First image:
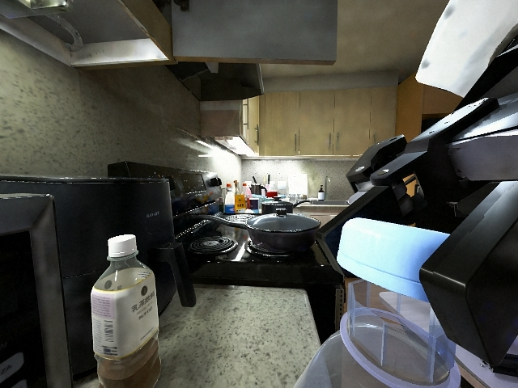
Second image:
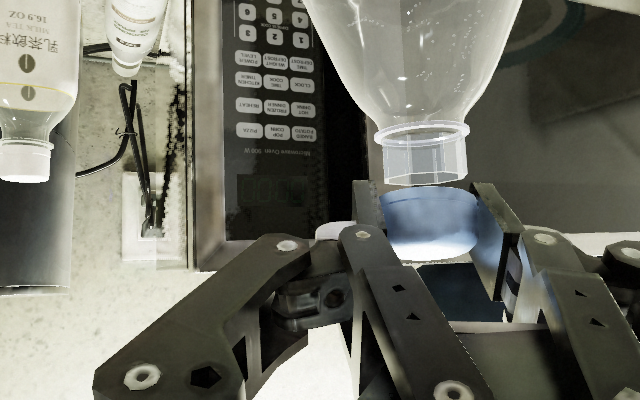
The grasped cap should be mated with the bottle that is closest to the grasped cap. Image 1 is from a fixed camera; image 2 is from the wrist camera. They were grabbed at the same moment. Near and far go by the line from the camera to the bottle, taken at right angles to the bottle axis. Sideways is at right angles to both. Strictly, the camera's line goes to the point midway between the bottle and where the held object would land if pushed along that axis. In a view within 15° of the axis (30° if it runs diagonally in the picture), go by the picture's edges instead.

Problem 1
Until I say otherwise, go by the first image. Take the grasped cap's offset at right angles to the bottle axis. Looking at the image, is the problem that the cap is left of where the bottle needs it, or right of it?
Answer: It's left of it.

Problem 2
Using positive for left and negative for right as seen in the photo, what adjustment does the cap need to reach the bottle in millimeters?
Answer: -0.9 mm
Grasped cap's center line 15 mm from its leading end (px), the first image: [398, 229]
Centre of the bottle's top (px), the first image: [393, 300]
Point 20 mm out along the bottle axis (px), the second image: [428, 241]
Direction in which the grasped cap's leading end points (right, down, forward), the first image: [-0.18, 0.98, -0.03]
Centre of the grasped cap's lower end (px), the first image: [391, 276]
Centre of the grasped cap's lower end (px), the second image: [423, 202]
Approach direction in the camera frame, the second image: [-0.04, -0.99, 0.12]

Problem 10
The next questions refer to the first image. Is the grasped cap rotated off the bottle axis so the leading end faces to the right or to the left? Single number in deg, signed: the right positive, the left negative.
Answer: -4.8

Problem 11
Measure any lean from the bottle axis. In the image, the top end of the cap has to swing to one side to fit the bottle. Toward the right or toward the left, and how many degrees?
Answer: Toward the left, 4.8°
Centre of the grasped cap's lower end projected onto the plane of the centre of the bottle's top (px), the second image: [421, 179]
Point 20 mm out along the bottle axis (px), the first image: [397, 238]

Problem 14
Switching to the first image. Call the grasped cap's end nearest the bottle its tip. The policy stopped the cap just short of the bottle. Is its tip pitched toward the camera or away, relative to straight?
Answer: Its tip is pitched toward the camera.

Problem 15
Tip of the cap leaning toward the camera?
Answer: Yes
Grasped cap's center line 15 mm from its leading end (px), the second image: [425, 248]
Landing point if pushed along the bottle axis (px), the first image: [390, 298]
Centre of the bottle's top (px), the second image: [424, 179]

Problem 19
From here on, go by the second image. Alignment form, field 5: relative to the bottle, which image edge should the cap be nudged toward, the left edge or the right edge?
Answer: Right edge
